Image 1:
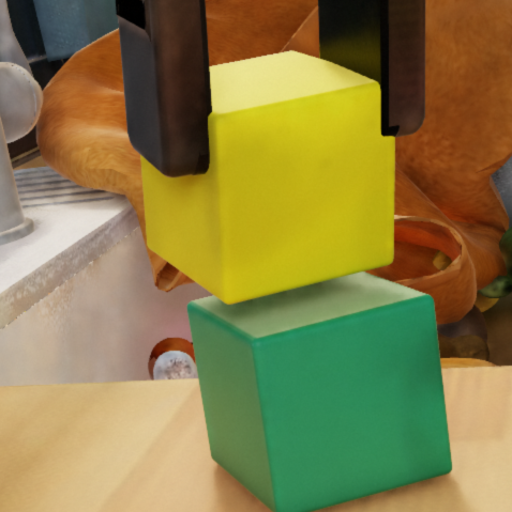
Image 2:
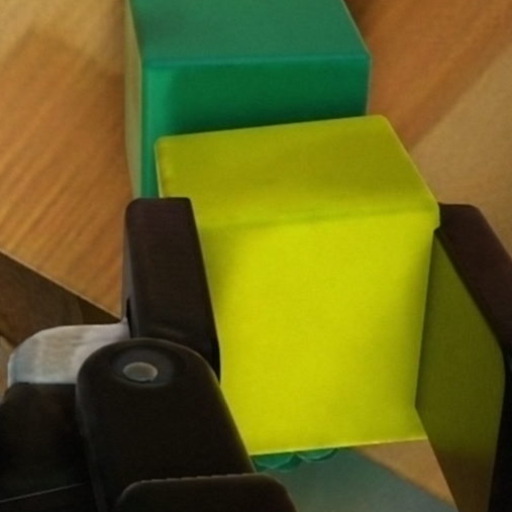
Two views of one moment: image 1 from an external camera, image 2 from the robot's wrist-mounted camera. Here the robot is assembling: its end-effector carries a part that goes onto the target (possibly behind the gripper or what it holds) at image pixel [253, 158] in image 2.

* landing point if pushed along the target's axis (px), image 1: (270, 292)

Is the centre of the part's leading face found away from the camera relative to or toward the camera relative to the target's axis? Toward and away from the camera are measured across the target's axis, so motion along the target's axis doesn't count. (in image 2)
away

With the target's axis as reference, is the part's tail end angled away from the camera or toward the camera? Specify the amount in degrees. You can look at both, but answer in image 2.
toward, 10°

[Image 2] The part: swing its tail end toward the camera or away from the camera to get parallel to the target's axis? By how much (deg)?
away, 10°
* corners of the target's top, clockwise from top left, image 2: (143, 64), (372, 55), (356, 246), (142, 255)
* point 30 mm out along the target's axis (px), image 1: (275, 110)
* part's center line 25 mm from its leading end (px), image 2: (306, 319)
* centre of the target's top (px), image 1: (302, 297)
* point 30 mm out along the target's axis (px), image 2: (295, 295)
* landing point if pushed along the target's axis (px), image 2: (269, 204)
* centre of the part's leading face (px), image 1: (264, 257)
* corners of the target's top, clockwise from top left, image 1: (184, 301), (343, 261), (434, 294), (253, 340)

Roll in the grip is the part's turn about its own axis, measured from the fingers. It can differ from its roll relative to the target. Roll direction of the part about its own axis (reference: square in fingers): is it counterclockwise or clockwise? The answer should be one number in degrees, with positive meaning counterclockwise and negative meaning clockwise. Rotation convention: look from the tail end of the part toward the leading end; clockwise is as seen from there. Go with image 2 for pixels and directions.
8
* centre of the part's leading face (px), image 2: (276, 229)
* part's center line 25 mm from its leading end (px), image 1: (259, 106)

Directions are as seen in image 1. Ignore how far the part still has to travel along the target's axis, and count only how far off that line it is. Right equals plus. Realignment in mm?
5 mm

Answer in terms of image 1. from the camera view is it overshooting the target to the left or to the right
to the left
